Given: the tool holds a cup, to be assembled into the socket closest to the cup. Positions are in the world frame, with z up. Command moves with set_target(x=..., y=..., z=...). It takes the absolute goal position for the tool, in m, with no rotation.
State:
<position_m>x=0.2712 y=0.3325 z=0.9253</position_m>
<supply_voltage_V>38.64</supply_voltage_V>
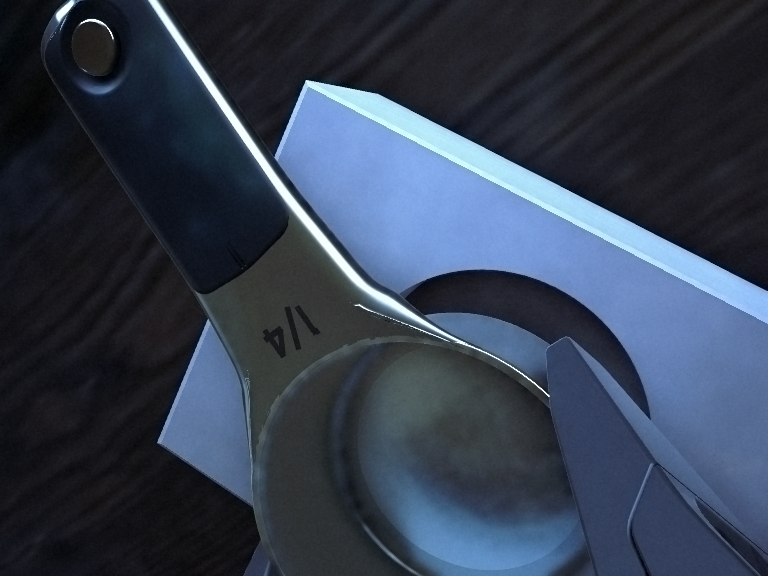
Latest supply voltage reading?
38.64 V
